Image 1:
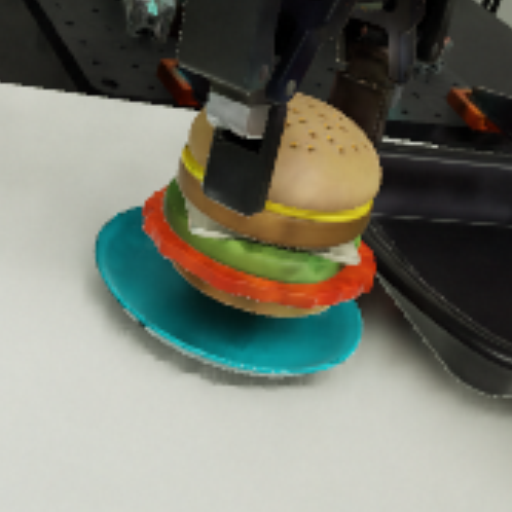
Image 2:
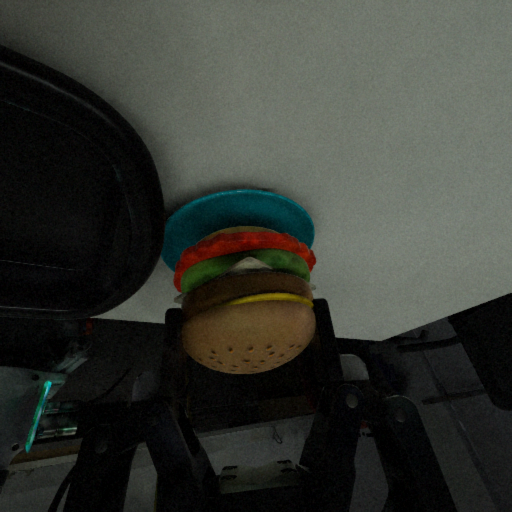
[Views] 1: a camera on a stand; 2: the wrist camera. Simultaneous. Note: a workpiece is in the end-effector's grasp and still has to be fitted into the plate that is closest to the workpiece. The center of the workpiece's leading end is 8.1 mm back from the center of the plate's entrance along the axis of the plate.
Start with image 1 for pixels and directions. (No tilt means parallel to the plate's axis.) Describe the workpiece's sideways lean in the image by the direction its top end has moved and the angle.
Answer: Left, 4°

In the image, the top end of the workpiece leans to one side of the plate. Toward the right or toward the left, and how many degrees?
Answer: Toward the left, 4°

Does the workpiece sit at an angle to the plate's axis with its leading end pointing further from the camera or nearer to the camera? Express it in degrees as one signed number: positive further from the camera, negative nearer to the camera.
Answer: -3

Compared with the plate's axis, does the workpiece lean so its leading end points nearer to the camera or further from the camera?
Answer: Nearer
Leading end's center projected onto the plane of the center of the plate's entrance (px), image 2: (237, 244)
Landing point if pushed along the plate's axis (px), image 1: (244, 289)
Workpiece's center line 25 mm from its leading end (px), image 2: (242, 293)
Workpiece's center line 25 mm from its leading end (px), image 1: (268, 207)
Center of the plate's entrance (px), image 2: (239, 250)

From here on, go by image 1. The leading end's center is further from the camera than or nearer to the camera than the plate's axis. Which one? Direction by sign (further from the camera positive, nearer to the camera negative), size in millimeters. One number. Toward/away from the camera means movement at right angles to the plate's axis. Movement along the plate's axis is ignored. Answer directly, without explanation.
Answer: -2.0

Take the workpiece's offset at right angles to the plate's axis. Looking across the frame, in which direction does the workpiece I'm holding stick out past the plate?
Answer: To the right.

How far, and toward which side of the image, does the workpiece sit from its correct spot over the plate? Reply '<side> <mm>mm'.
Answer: right 6.1mm
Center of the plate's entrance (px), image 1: (229, 280)
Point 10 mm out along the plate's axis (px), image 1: (237, 257)
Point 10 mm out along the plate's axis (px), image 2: (240, 263)
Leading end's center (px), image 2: (238, 255)
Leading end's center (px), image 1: (251, 270)

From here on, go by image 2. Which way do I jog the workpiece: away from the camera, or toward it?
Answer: away
